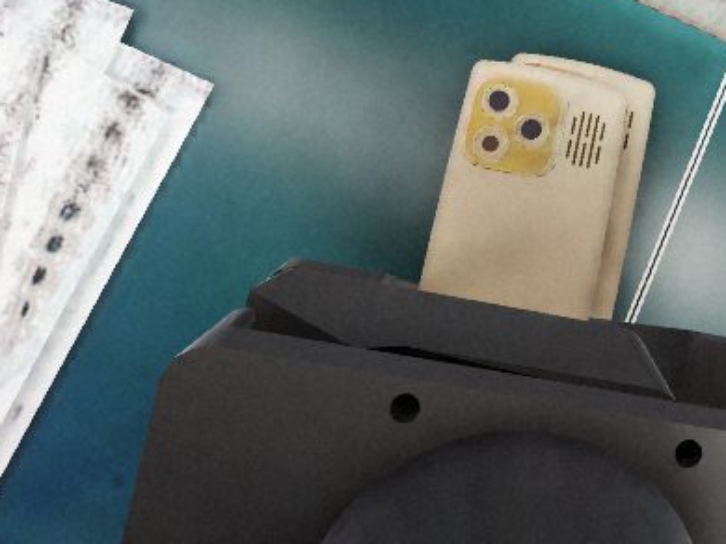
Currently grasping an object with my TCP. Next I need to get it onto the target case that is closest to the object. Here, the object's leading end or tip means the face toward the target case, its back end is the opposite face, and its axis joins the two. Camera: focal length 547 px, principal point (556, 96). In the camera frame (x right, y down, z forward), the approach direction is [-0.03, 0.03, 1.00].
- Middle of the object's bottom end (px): (510, 276)
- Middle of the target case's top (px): (543, 258)
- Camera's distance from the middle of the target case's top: 18.9 cm
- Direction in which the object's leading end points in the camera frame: [-0.11, 0.02, 0.99]
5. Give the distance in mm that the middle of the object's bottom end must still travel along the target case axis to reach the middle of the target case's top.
Can't tell exactly from nearly end-on: probably 0 to 11 mm. A look from the side would help.
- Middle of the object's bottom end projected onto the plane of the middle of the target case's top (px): (510, 273)
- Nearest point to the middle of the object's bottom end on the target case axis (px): (543, 261)
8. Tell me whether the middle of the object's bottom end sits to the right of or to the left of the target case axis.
Left
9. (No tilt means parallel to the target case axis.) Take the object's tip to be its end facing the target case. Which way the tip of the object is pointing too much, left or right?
It points too much to the left.
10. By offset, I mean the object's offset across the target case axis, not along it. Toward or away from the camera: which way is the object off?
Away from the camera
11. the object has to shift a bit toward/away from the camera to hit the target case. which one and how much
toward, 5.3 mm
